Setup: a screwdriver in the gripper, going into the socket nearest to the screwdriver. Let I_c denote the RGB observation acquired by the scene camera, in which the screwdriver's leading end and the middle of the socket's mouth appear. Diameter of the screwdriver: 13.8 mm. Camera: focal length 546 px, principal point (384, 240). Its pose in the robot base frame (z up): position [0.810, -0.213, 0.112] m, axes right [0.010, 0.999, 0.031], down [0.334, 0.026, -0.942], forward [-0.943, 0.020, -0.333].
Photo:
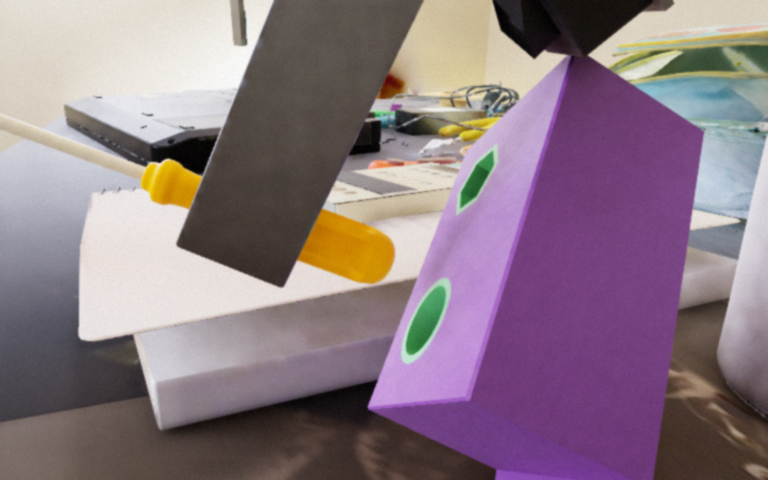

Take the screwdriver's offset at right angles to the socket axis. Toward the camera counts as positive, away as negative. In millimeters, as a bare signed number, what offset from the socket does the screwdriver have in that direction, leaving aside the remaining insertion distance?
-9

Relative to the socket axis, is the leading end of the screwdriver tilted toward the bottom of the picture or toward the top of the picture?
up

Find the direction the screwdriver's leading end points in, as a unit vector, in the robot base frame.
[-0.08, 0.93, -0.37]

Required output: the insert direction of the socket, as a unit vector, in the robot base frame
[0.00, 0.88, -0.47]

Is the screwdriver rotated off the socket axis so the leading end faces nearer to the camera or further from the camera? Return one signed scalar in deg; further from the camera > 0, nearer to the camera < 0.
2

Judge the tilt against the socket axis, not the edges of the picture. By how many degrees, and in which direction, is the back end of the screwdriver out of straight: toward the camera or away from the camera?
2°, toward the camera

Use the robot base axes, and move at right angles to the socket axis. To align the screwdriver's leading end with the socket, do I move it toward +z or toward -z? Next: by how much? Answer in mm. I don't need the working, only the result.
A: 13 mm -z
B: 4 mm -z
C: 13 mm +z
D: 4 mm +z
B

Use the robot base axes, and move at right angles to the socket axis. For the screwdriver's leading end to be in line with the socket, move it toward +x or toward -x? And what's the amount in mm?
+x, 11 mm

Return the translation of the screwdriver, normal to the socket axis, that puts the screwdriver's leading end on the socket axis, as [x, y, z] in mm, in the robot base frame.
[11.4, -1.9, -3.7]
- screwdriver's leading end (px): (389, 263)
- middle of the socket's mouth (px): (425, 319)
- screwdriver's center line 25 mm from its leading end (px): (292, 228)
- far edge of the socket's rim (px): (415, 313)
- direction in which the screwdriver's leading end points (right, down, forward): [0.91, 0.34, 0.22]
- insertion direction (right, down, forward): [0.87, 0.46, 0.18]

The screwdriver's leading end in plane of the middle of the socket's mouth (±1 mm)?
no
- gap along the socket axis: 12 mm
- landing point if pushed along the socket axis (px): (430, 285)
